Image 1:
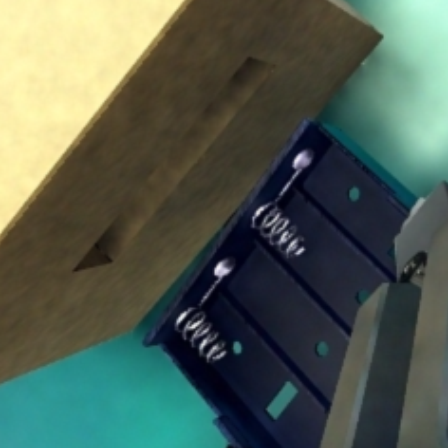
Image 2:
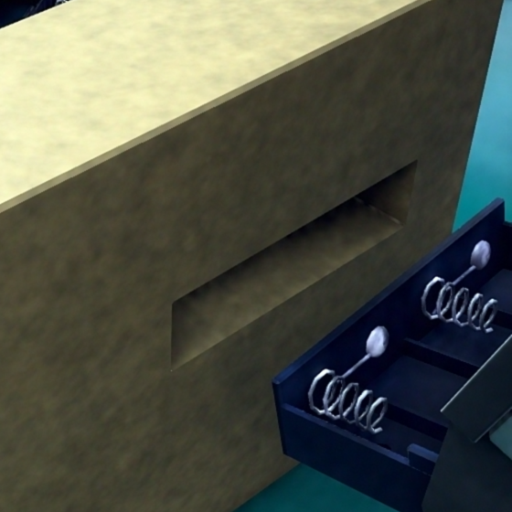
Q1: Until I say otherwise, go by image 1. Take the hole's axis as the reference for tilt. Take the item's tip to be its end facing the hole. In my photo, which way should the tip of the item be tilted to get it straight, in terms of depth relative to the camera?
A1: Toward the camera
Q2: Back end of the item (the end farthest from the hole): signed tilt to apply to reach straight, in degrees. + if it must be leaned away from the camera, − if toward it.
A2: 13°
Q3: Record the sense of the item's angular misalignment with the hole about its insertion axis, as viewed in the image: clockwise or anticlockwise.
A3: anticlockwise
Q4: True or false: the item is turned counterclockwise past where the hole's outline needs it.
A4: True
